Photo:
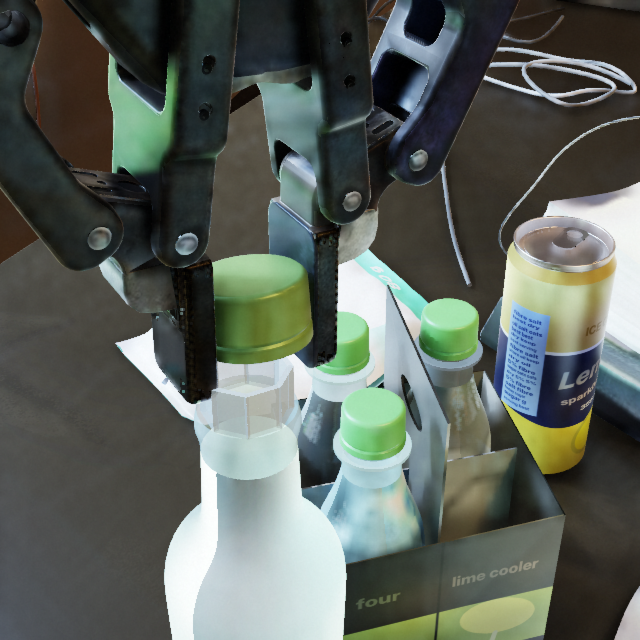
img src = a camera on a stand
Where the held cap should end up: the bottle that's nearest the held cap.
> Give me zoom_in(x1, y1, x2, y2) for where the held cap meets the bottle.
zoom_in(150, 240, 340, 430)
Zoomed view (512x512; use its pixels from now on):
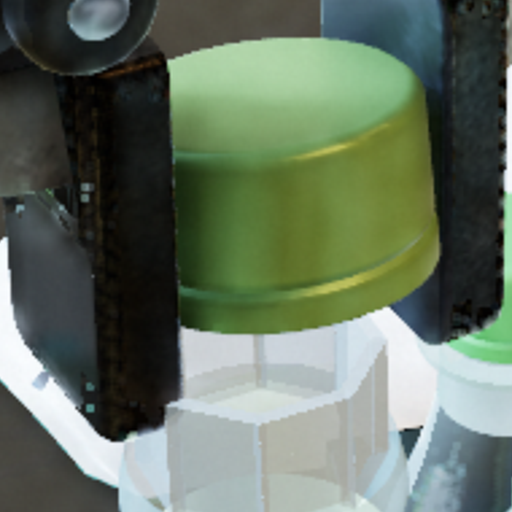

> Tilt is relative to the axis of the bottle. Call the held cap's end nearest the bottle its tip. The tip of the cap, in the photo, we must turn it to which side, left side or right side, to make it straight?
left

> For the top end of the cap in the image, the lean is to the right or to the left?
left

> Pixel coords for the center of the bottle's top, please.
[257, 344]

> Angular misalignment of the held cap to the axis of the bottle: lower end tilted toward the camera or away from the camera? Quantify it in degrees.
toward, 10.0°

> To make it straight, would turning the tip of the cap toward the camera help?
No

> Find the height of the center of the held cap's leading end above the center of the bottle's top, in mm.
5.5 mm

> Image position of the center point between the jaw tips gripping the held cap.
[258, 336]

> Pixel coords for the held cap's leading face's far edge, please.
[280, 199]

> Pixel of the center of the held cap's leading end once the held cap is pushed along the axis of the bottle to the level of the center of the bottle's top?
[284, 315]

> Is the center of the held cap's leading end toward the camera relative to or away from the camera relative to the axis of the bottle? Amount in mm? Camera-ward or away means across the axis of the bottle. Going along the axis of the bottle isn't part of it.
away, 4.0 mm

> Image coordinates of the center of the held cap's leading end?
[282, 263]

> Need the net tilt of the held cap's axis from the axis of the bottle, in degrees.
10.7°
